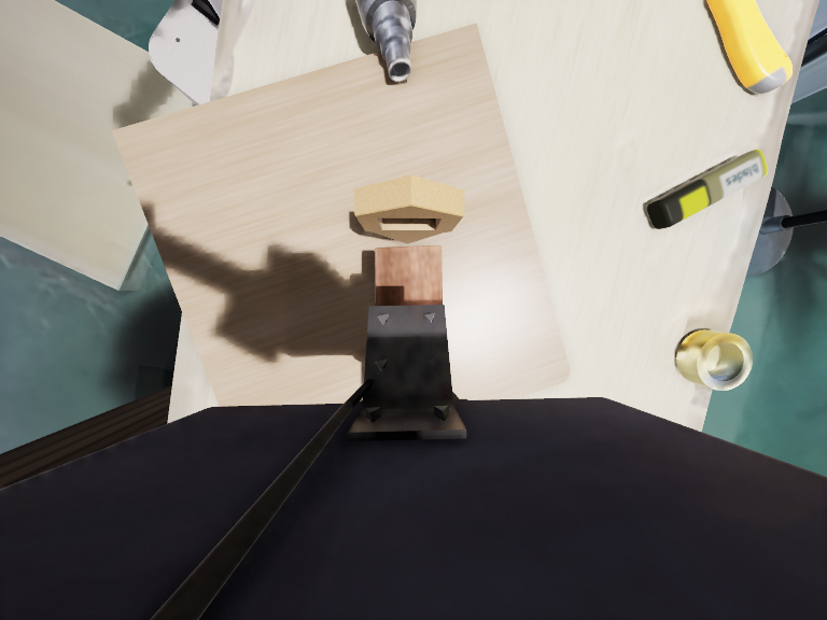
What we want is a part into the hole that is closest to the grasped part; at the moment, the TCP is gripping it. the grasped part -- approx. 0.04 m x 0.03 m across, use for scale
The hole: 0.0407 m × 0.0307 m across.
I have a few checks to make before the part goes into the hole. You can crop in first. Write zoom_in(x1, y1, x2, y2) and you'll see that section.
zoom_in(350, 170, 500, 320)
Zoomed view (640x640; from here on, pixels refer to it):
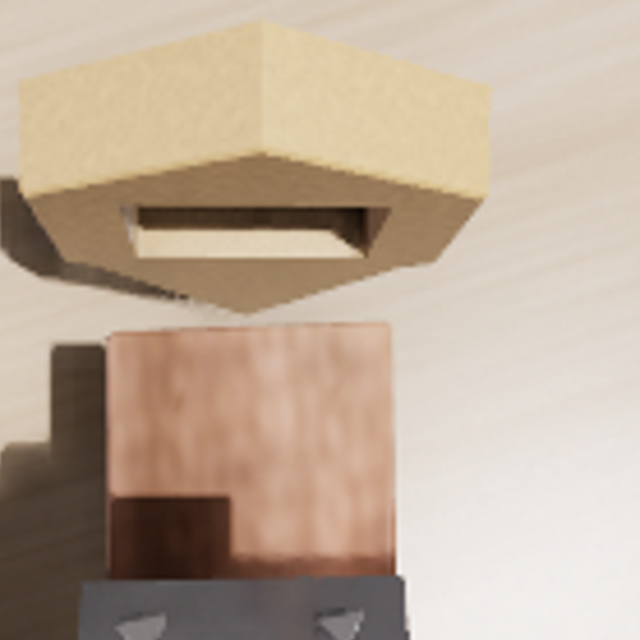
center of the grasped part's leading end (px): [258, 353]
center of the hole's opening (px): [253, 234]
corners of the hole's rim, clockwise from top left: [118, 205], [392, 207], [366, 258], [136, 256]
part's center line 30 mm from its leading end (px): [260, 549]
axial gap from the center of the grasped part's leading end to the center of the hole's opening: 21.1 mm
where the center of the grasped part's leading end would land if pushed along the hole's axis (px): [258, 211]

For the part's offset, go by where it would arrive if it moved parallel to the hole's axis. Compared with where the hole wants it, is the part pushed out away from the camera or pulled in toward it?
Pulled in

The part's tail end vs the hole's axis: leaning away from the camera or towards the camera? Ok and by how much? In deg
towards, 6°

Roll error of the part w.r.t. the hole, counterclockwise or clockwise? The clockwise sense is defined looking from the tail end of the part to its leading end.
counterclockwise
